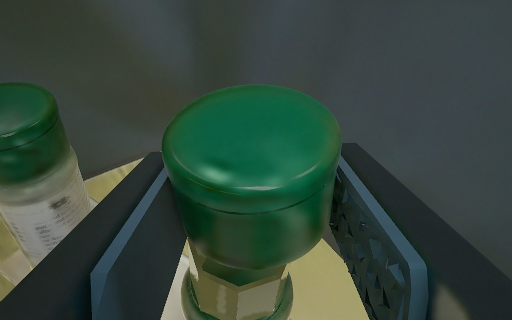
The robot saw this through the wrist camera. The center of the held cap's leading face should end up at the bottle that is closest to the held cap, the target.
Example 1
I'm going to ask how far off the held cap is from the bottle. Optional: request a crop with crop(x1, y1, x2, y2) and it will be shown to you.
crop(90, 30, 380, 320)
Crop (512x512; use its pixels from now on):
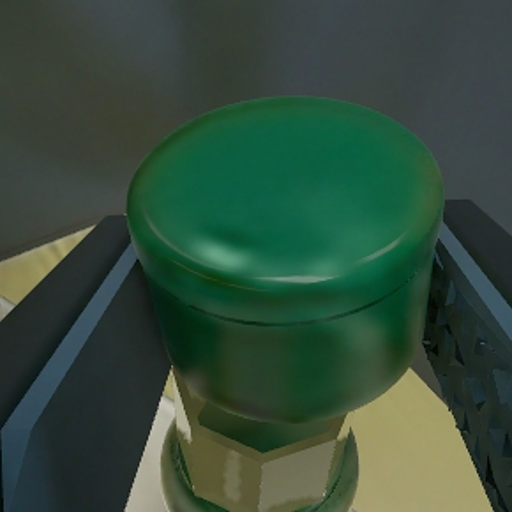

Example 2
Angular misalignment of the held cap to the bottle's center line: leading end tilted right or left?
Right

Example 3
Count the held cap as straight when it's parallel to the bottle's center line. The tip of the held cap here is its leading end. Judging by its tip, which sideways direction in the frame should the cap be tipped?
Left

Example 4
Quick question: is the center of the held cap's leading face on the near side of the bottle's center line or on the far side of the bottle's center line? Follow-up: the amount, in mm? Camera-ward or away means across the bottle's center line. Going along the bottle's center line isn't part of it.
Near side, 1.6 mm
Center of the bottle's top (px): [267, 373]
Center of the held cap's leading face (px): [293, 311]
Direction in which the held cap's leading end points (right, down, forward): [0.05, 0.75, 0.66]
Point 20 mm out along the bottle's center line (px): [273, 286]
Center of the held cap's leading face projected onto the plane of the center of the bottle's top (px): [285, 384]
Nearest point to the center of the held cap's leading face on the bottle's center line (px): [272, 300]
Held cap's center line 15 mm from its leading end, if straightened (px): [302, 230]
